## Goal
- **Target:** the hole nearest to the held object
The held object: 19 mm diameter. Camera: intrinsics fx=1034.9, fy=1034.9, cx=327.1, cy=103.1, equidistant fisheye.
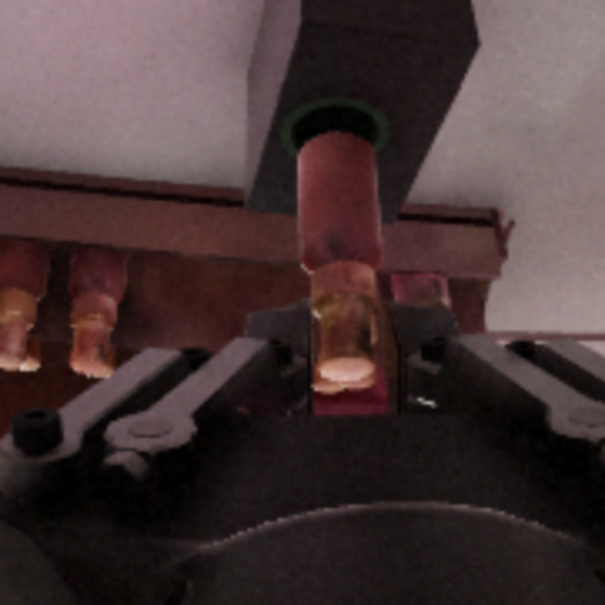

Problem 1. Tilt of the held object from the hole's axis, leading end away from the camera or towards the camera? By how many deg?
3° towards

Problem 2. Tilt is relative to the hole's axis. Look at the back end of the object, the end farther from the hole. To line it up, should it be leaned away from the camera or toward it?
Toward it

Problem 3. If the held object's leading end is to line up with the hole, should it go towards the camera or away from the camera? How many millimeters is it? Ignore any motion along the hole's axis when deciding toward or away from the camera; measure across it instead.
2 mm away

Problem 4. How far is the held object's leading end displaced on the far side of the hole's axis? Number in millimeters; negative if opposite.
-2
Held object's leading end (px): (336, 152)
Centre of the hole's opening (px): (334, 134)
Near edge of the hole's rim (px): (333, 104)
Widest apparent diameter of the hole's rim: 88 px
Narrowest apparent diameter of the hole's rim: 56 px
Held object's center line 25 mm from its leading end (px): (341, 239)
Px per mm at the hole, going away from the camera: 2.5
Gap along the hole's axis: 7 mm
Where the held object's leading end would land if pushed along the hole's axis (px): (334, 129)
